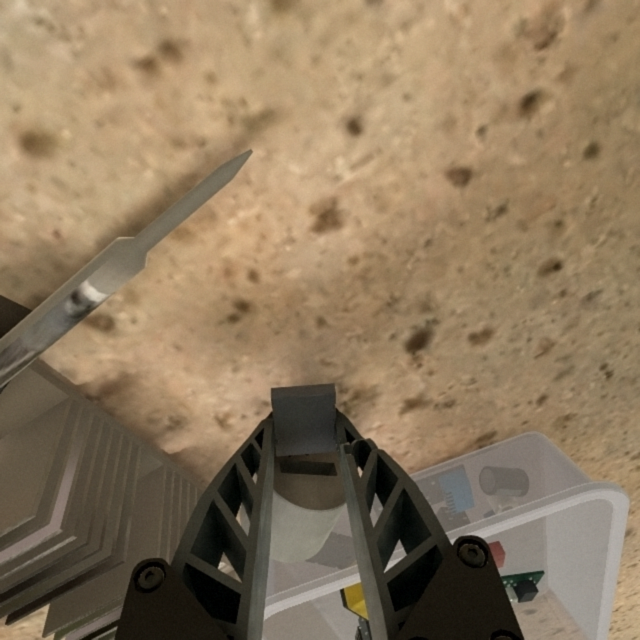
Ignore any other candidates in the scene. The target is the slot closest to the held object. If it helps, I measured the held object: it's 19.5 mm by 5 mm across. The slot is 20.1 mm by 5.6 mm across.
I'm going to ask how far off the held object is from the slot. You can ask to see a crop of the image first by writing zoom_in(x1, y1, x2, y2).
zoom_in(260, 360, 420, 520)
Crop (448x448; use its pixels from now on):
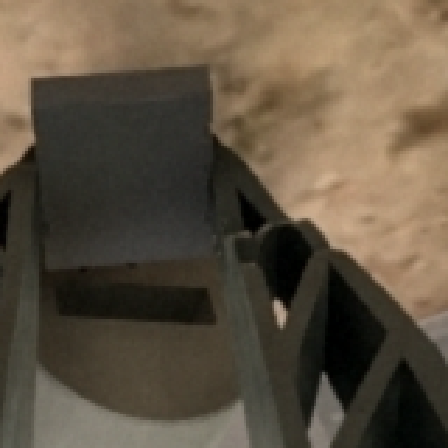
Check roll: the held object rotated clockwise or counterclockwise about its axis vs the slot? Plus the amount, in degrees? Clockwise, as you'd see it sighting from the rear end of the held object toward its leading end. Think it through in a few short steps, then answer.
Across its leading end, its midline runs from (74, 270) to (183, 261)
Matched to the slot, that would run from (75, 275) to (182, 256)
So it's rolled about 6° clockwise
So: clockwise, 6 degrees
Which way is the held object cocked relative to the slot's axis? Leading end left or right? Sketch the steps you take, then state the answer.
Leading end at (128, 265)
20 mm back along its center line: (122, 142)
If it were straight, that would be at (183, 145)
The difference has a component of 56.5 px left
At about 8.97 px/mm, that's 56.5 / 8.97 = 6.3 mm
Its rear end leans asin(6.3 / 20) = 18° that way, so its leading end points right
So: right
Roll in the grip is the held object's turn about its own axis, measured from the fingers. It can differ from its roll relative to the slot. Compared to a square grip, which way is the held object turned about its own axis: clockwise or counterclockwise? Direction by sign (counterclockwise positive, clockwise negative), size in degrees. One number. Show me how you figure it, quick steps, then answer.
Across its leading end, its midline runs from (74, 270) to (183, 261)
Square in the fingers, that would run from (74, 269) to (183, 262)
So it's rolled about 1° counterclockwise
So: 1
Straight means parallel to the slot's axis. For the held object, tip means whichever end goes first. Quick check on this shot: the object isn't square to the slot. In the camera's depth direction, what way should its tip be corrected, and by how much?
Toward the camera, 8°
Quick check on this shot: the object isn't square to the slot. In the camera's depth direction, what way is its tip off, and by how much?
Away from the camera, 8°
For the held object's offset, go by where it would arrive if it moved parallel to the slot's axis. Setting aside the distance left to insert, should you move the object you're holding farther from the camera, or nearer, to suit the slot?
Nearer
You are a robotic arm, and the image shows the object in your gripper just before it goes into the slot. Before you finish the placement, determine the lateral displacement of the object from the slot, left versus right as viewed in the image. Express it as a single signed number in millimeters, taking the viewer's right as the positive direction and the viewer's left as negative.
-2.6 mm
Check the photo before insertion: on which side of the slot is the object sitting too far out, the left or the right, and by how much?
The left, 2.6 mm
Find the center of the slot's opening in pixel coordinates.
(135, 301)
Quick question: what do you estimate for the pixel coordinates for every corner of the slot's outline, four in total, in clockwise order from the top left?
(52, 277), (208, 288), (218, 325), (58, 316)
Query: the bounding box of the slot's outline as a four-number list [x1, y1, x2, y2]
[52, 277, 218, 325]
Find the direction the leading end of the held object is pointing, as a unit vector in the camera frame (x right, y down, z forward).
[0.02, 0.84, 0.54]
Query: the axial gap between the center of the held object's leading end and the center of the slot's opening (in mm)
3.2 mm
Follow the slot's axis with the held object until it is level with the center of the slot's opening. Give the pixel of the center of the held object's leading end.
(120, 283)
